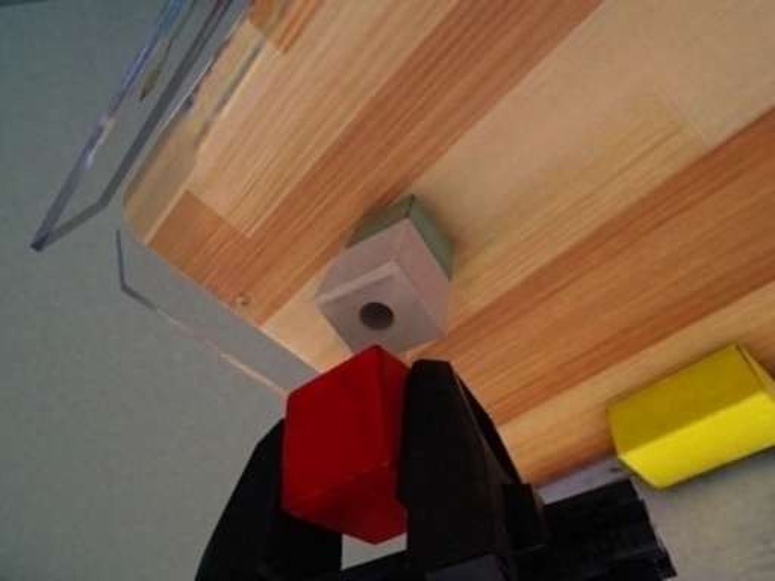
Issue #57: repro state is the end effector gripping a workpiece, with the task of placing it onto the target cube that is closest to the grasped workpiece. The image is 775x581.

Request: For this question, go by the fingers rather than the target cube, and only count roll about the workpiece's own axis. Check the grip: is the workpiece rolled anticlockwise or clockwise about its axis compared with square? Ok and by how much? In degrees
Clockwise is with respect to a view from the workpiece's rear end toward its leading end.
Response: 6° anticlockwise
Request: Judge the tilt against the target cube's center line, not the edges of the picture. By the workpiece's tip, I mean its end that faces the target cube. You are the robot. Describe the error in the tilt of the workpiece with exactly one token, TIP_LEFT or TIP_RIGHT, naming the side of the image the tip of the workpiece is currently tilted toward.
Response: TIP_LEFT
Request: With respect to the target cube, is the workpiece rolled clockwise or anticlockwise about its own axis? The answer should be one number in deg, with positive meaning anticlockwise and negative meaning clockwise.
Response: +5
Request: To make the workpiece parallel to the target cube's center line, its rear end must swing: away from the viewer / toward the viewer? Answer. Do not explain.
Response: toward
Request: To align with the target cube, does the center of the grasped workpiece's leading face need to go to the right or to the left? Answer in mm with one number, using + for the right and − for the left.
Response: -3.5
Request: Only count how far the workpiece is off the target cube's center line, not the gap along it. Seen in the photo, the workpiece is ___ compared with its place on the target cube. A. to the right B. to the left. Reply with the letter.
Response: A
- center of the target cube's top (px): [378, 319]
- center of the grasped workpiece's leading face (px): [370, 393]
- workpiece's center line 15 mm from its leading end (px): [374, 449]
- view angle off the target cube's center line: 39°
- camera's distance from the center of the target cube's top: 14.9 cm
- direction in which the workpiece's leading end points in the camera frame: [-0.09, -0.69, 0.72]
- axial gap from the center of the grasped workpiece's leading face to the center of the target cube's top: 29.2 mm
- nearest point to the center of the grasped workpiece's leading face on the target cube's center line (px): [357, 389]
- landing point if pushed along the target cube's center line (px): [389, 322]
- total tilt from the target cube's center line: 17°
